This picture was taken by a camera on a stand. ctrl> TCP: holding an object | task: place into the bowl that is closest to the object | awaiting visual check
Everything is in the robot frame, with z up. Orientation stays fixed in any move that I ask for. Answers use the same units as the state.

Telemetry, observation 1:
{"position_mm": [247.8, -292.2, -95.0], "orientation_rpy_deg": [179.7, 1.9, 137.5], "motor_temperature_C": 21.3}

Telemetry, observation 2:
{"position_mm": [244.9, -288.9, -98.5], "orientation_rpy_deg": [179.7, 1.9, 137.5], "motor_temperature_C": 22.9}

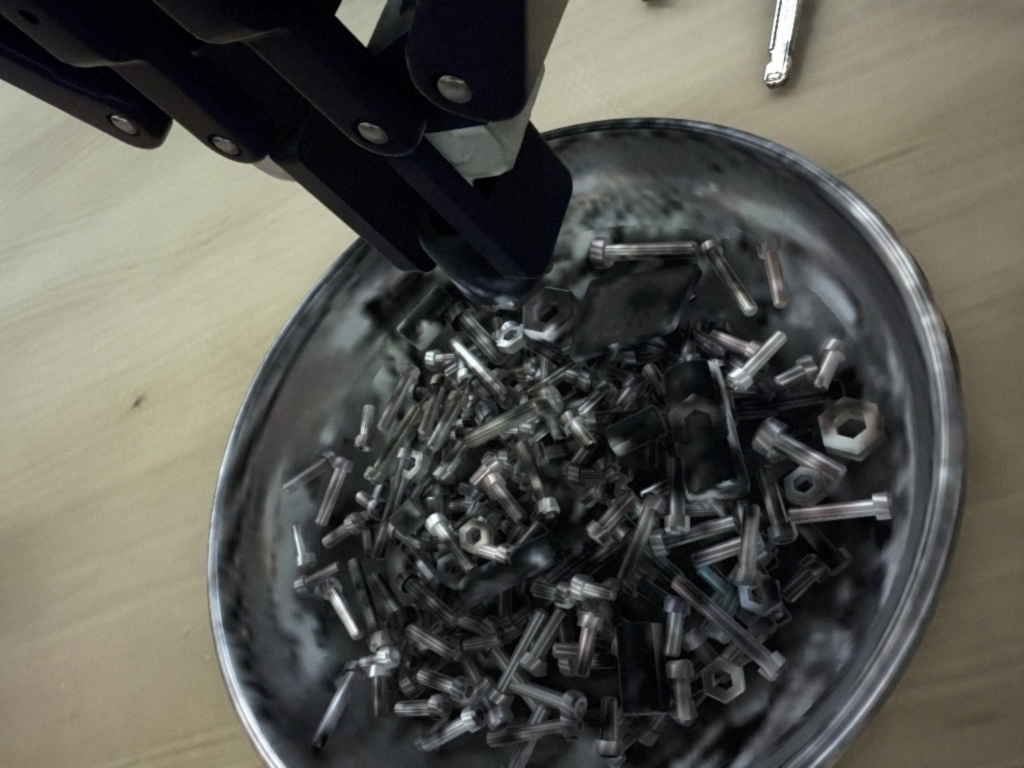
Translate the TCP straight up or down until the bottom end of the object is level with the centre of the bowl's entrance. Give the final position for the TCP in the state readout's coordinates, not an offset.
[244.9, -288.9, -104.4]
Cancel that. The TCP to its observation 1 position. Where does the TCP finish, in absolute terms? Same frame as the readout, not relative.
[247.8, -292.2, -95.0]
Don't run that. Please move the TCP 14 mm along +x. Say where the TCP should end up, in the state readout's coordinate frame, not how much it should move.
[258.9, -288.9, -98.5]
